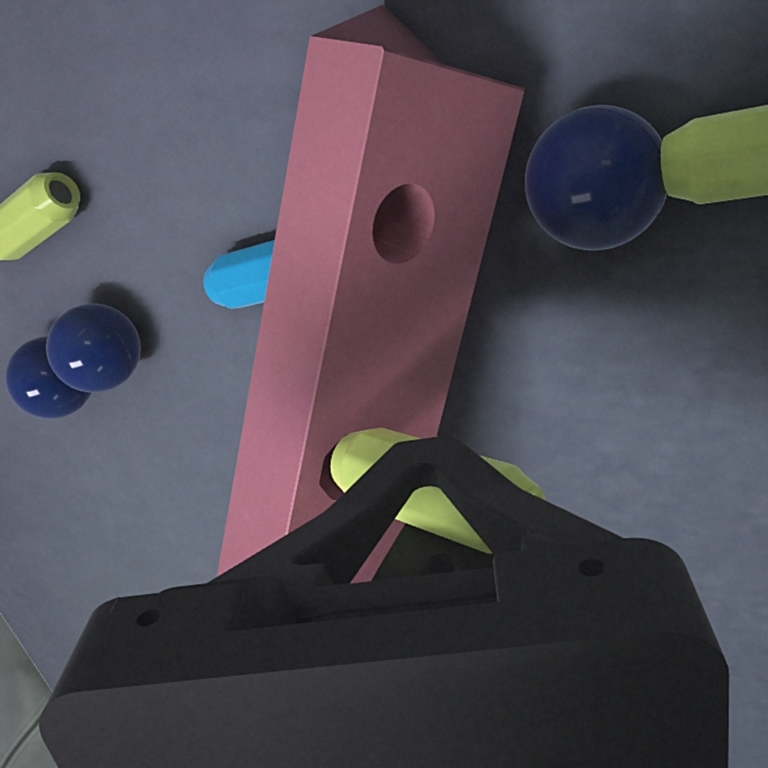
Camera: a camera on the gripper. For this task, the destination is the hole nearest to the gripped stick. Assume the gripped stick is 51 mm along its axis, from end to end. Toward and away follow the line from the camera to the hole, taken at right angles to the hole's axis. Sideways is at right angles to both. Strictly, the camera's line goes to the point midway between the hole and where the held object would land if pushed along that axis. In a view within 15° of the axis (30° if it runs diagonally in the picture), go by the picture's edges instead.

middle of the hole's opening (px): (350, 465)
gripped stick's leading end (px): (349, 459)
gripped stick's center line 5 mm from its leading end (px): (364, 464)
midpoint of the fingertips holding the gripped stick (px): (432, 481)
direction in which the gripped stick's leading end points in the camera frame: [-0.75, -0.18, 0.64]
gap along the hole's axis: 5.4 mm
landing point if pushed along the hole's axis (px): (336, 449)
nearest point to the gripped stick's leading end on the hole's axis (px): (363, 475)
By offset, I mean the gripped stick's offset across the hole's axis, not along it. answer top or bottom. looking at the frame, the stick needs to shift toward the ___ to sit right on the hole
bottom
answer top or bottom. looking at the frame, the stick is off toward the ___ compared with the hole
top
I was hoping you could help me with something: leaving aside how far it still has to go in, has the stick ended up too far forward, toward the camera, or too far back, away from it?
forward
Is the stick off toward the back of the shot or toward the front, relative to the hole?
Toward the front
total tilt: 14 degrees
